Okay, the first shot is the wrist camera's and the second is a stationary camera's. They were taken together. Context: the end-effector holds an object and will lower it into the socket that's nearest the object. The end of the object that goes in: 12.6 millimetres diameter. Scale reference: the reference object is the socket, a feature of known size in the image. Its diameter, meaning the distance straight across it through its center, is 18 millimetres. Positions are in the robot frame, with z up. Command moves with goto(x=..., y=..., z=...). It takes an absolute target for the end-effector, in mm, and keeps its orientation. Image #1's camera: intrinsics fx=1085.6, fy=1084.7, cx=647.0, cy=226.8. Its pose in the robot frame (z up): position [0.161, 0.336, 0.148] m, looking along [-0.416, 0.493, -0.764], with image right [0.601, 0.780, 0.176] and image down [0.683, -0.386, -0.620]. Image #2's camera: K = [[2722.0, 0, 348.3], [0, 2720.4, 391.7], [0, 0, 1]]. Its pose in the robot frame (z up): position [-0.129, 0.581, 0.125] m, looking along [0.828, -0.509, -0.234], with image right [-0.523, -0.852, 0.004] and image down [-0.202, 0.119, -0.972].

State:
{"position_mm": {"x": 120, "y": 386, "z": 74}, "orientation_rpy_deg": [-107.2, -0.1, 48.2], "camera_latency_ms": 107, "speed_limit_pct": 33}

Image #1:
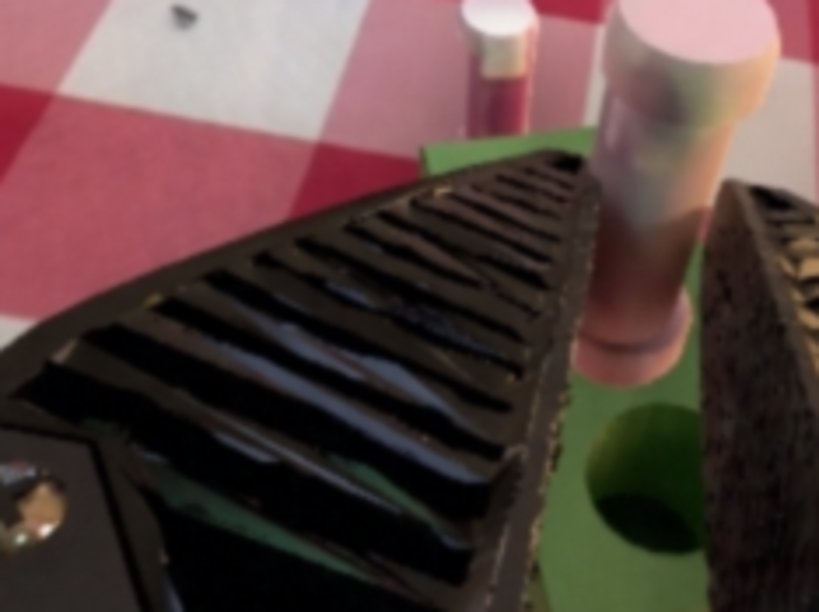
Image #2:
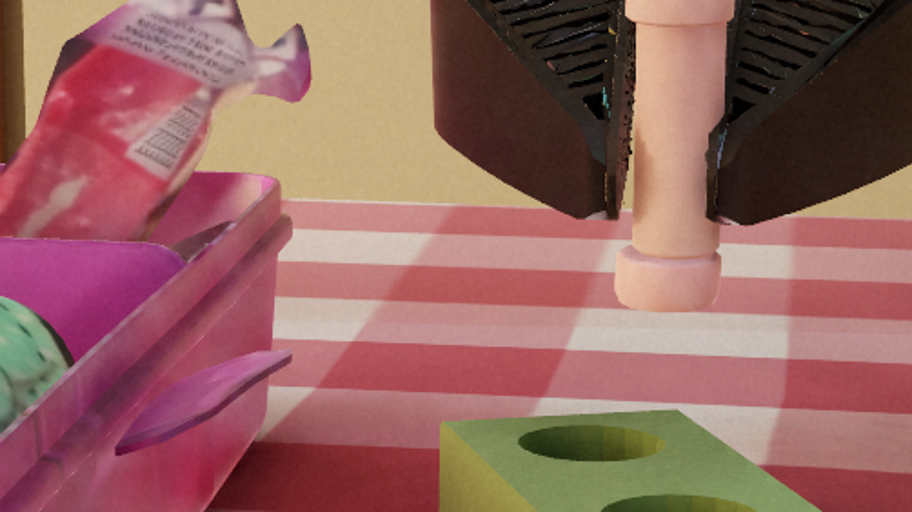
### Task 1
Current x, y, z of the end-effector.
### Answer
{"x": 120, "y": 386, "z": 74}

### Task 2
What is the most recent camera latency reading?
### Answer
107 ms

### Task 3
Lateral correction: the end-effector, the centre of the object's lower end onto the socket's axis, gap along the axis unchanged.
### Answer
goto(x=129, y=390, z=74)
